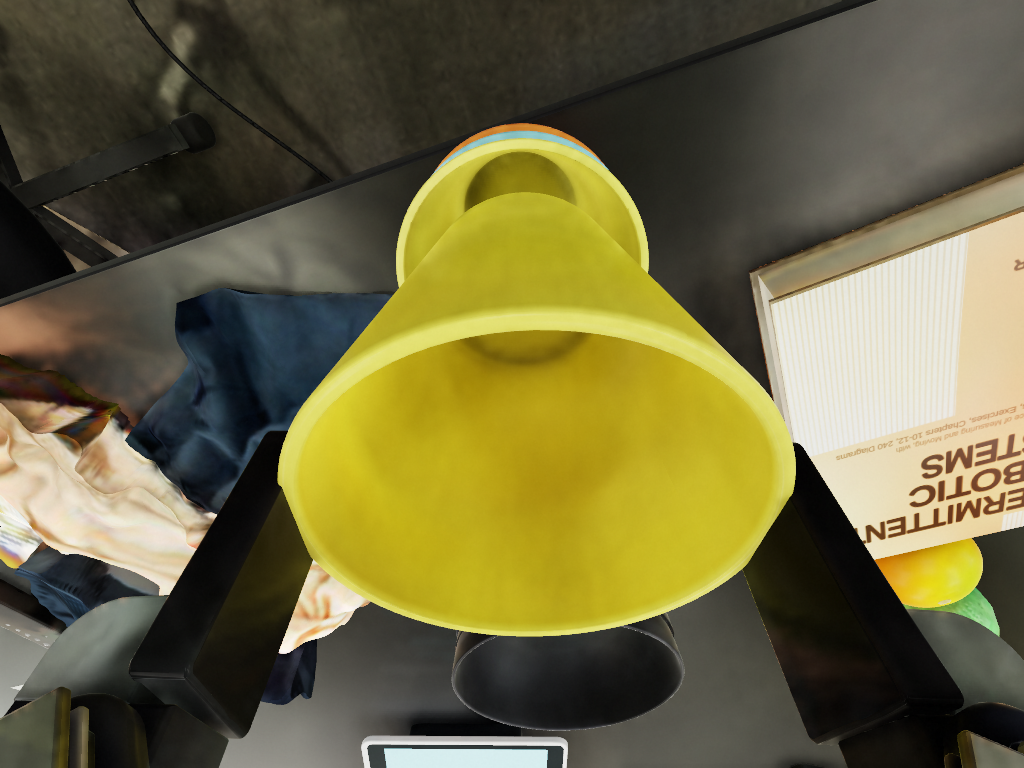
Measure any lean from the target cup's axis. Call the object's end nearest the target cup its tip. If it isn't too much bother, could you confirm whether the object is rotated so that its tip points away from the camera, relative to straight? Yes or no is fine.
No
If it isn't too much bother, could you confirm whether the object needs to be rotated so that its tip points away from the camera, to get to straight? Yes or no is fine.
Yes
